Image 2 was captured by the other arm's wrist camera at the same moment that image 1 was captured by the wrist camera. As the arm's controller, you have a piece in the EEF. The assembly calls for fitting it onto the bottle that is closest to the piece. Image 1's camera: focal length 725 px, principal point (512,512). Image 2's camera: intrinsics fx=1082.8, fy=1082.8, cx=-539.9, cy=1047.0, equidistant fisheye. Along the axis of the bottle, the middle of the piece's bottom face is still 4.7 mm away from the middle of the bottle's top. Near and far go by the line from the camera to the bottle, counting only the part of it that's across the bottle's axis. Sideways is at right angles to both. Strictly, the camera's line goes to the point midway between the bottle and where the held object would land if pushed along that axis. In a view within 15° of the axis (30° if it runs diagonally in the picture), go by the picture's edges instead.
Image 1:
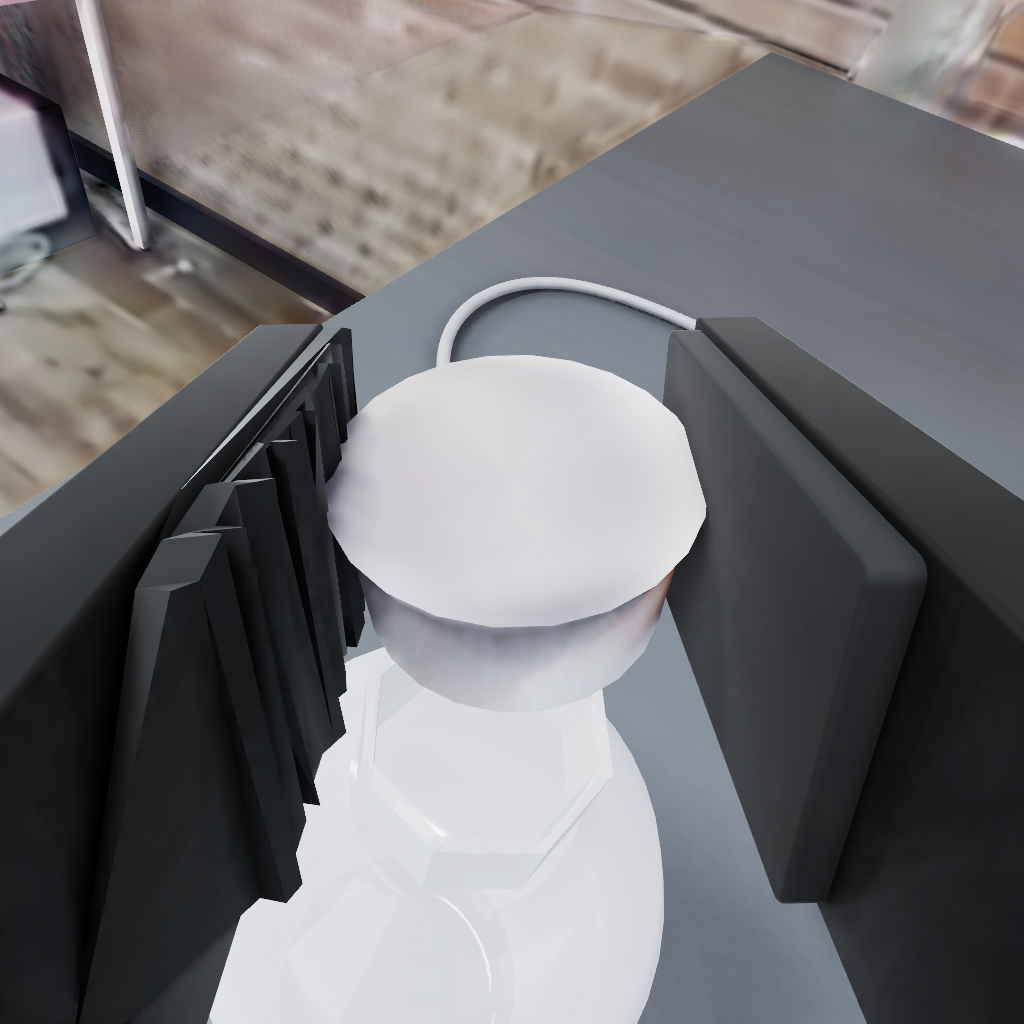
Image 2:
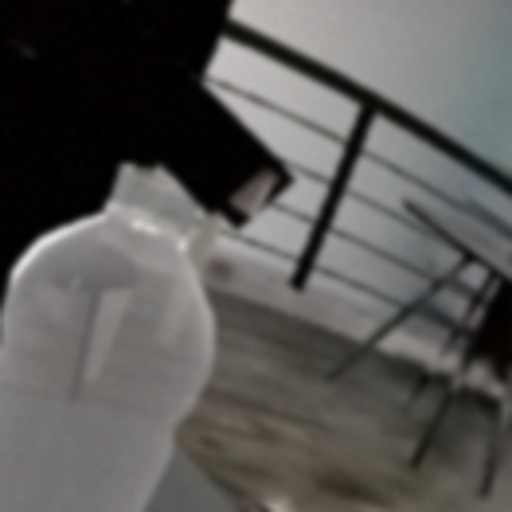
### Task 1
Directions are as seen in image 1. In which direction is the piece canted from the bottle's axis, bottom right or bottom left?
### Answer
Right

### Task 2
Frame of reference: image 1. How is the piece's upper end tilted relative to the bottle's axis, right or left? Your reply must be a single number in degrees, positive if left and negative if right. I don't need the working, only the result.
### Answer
10

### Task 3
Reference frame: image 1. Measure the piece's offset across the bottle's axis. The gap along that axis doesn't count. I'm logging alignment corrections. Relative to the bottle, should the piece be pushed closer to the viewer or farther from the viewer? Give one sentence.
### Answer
It should be pushed closer to the viewer.

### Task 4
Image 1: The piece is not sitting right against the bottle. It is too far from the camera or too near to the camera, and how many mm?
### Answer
Too far from the camera, by 14.3 mm.
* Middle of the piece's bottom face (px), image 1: (514,577)
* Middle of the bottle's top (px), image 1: (487,720)
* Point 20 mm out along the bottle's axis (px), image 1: (523,614)
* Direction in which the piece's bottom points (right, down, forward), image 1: [0.00, 0.67, 0.74]
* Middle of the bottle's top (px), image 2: (162,181)
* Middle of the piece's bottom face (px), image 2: (207,190)
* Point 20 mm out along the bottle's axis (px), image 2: (181,126)
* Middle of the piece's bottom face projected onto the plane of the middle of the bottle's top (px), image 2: (202,203)
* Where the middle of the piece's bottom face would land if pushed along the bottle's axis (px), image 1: (507,601)
